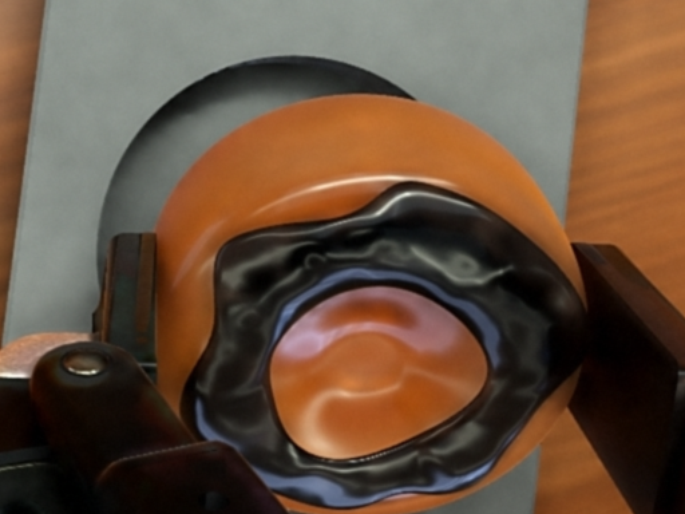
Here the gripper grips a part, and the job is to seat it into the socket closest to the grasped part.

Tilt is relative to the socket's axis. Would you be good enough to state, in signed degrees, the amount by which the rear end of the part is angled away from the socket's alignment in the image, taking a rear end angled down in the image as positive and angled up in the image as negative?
+28°

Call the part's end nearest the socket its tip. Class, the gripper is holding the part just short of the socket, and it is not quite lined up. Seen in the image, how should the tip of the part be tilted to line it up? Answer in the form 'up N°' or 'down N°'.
down 28°

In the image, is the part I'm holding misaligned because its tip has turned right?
Yes

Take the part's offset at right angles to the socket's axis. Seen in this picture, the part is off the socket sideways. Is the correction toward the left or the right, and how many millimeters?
Toward the left, 4.1 mm

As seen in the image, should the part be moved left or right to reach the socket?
Left
